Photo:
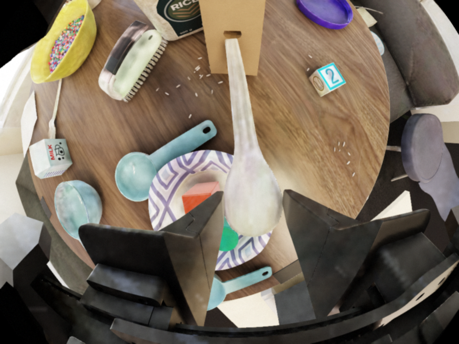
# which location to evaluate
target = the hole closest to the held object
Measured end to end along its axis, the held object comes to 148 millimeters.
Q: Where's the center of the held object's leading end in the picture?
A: [231, 40]

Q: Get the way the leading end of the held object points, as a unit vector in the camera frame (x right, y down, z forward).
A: [-0.11, -0.99, 0.08]

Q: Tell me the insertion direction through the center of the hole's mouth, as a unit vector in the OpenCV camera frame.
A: [0.10, -0.96, 0.25]

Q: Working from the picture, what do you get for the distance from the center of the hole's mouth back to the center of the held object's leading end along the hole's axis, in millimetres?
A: 7.9 mm

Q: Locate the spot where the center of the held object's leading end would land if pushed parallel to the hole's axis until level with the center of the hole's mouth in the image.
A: [232, 35]

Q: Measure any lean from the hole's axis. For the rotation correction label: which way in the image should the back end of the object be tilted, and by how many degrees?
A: Left, 13.0°

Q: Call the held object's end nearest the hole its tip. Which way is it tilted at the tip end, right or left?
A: left

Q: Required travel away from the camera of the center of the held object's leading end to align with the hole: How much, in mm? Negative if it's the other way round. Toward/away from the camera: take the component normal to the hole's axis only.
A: -0.2

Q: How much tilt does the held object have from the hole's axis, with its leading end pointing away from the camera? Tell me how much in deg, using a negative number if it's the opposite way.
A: -8.9
